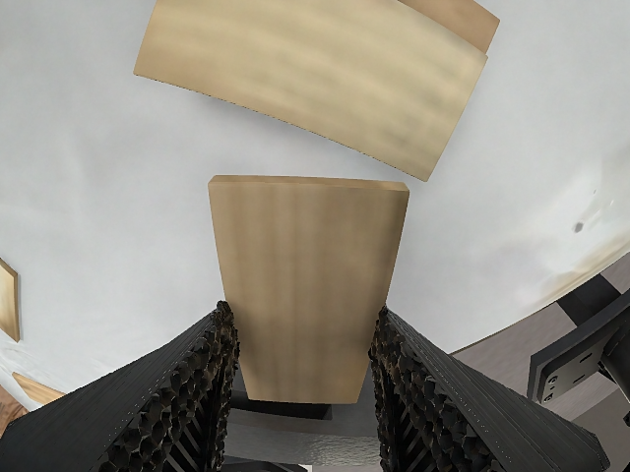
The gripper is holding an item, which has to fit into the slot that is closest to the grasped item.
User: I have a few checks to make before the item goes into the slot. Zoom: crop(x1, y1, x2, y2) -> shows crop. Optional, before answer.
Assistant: crop(110, 112, 470, 472)
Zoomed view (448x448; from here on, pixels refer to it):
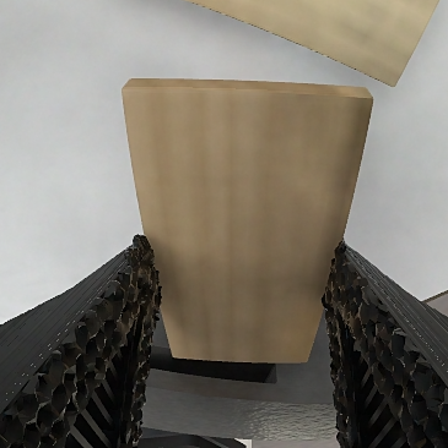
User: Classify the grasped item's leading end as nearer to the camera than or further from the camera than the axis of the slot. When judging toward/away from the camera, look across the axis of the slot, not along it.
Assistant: Further
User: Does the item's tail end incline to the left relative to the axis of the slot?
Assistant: Yes
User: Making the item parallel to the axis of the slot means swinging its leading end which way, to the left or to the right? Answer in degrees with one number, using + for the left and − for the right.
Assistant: 10
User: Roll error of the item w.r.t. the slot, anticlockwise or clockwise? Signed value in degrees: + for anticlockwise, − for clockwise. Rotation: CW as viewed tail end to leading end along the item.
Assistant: -1
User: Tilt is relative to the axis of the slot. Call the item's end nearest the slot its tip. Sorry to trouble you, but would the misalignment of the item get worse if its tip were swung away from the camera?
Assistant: Yes
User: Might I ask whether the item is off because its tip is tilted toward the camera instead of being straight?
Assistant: No
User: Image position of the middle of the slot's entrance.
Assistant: (208, 365)
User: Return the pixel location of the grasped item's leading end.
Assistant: (240, 355)
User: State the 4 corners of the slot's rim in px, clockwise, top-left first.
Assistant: (140, 343), (275, 361), (277, 383), (136, 365)
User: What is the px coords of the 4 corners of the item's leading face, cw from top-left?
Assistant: (174, 344), (306, 349), (307, 363), (172, 358)
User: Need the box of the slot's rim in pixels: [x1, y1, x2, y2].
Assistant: [136, 343, 277, 383]
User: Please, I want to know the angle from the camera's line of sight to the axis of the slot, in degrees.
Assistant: 31
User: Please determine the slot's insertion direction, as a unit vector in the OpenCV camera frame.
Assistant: [-0.23, 0.86, 0.45]
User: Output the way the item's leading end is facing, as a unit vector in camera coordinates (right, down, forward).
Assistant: [-0.04, 0.85, 0.53]
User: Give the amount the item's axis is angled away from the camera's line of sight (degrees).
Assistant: 28
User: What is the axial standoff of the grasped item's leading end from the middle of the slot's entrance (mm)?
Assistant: 9
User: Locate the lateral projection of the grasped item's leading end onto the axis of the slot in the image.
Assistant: (212, 353)
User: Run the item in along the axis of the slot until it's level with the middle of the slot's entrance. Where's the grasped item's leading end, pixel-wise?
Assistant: (234, 368)
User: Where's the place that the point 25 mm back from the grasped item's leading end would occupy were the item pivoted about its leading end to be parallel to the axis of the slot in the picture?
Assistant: (256, 314)
